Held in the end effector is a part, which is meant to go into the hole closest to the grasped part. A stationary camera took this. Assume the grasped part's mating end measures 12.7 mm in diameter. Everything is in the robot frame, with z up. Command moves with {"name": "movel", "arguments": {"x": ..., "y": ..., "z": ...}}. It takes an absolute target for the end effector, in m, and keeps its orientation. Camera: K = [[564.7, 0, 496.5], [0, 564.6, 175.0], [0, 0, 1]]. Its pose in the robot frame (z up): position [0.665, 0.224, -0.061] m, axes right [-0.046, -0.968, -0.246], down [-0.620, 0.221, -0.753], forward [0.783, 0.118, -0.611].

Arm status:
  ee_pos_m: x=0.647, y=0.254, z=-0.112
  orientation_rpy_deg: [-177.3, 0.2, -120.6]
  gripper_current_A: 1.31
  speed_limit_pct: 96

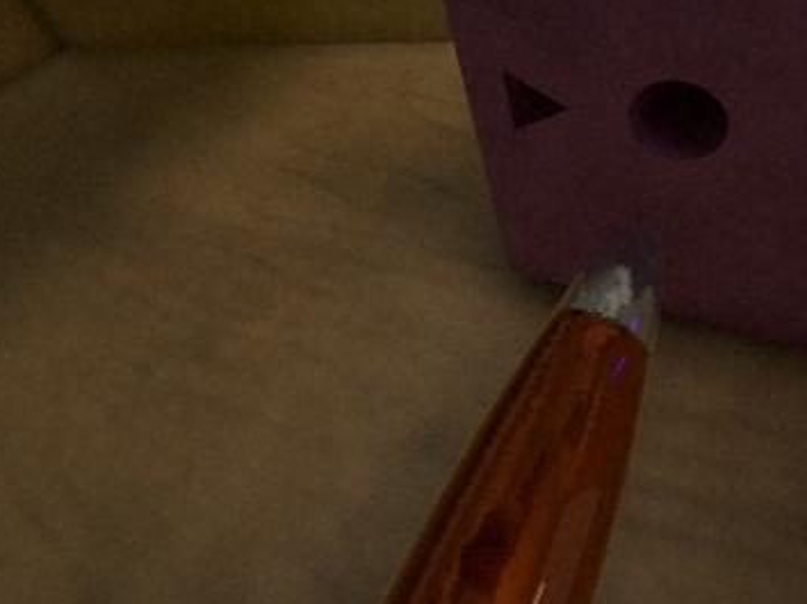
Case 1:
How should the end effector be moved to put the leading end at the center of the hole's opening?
{"name": "movel", "arguments": {"x": 0.667, "y": 0.245, "z": -0.113}}

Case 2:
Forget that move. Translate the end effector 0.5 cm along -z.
{"name": "movel", "arguments": {"x": 0.647, "y": 0.254, "z": -0.117}}
